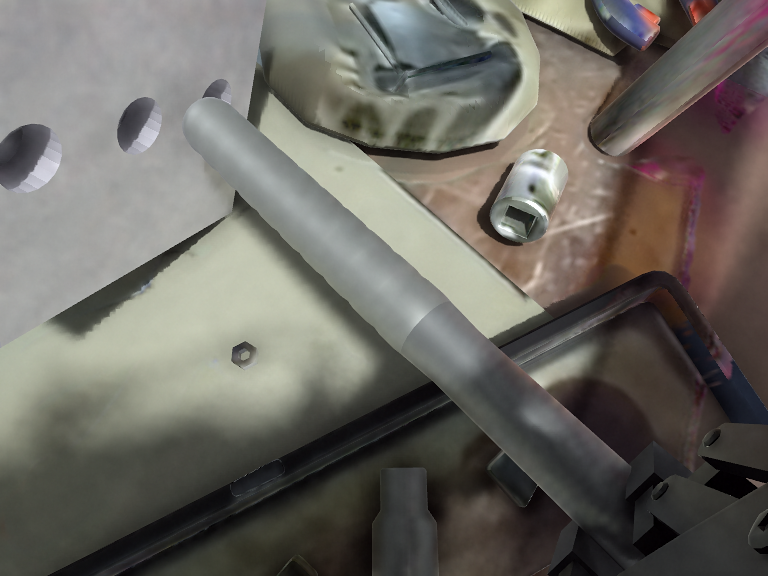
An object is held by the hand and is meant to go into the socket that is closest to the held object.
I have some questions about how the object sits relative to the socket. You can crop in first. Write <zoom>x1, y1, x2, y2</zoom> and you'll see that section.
<zoom>90, 0, 460, 370</zoom>
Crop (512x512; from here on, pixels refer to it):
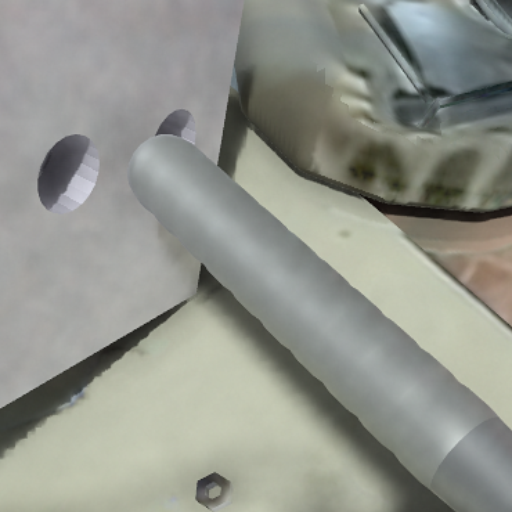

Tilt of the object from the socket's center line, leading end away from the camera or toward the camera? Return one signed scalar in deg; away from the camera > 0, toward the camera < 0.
+18

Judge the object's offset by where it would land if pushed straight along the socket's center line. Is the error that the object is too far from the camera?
Yes

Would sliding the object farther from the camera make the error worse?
Yes

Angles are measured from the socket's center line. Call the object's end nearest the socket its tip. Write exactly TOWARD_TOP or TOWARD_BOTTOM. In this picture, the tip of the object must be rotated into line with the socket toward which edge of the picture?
TOWARD_BOTTOM

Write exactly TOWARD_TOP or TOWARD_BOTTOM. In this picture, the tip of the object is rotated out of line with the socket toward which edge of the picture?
TOWARD_TOP

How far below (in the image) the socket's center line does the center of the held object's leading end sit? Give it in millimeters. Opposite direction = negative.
-11

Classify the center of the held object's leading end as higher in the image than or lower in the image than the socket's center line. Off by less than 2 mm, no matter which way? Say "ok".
higher

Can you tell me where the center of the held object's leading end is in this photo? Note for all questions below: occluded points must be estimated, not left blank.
(157, 165)

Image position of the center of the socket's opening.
(69, 175)

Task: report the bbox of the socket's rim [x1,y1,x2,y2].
[37, 134, 99, 213]

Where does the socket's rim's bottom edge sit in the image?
(52, 213)

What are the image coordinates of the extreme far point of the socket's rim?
(94, 186)

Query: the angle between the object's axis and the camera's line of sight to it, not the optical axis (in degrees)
41°

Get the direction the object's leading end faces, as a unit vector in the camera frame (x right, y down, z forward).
[-0.67, -0.63, 0.39]

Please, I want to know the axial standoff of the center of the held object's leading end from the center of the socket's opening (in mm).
16 mm

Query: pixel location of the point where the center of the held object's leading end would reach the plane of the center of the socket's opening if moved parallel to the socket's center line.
(99, 135)

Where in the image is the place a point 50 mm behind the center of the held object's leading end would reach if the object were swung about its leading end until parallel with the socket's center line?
(354, 263)
